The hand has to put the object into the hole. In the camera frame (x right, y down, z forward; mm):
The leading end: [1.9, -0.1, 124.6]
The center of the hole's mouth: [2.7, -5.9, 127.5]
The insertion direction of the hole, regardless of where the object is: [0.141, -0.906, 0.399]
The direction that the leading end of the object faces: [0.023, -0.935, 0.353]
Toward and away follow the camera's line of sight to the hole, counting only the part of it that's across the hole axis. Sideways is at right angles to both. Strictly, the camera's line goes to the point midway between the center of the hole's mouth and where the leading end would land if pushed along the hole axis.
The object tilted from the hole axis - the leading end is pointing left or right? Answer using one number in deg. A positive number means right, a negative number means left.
-7

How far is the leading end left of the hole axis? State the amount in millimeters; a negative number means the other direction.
-0.2

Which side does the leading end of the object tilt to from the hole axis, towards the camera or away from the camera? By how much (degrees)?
3° towards
